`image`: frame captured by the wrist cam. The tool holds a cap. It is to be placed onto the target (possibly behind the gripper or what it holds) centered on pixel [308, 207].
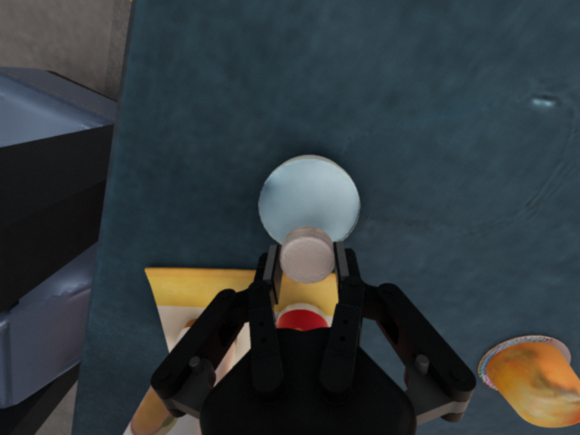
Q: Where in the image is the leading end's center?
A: [307, 249]

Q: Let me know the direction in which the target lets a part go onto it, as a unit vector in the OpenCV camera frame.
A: [0.07, -0.43, 0.90]

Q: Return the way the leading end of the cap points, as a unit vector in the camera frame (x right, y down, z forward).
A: [0.08, -0.42, 0.91]

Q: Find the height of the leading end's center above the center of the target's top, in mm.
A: 24 mm

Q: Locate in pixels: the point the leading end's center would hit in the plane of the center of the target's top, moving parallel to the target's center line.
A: [307, 233]

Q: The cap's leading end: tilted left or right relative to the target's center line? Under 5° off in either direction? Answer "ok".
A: ok

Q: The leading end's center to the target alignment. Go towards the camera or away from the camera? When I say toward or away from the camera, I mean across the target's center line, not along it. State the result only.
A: Towards

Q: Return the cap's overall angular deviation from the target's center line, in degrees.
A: 1°
